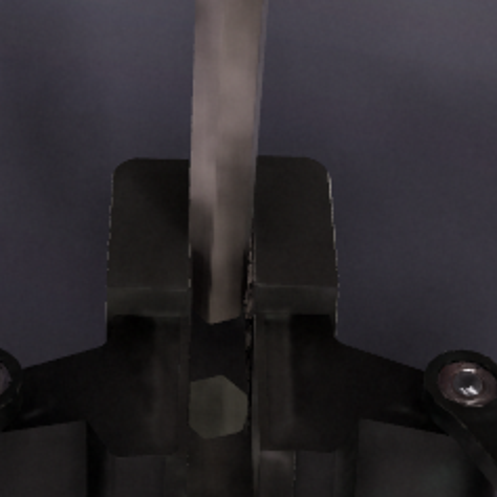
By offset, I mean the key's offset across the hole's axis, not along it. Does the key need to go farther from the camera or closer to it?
Closer to the camera, by 5.3 mm.
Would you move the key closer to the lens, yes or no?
Yes
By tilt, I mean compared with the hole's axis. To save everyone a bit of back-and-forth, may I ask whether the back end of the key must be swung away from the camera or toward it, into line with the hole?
Away
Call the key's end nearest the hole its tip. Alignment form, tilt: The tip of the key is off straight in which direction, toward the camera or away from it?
The tip is off straight by 14° away from the camera.
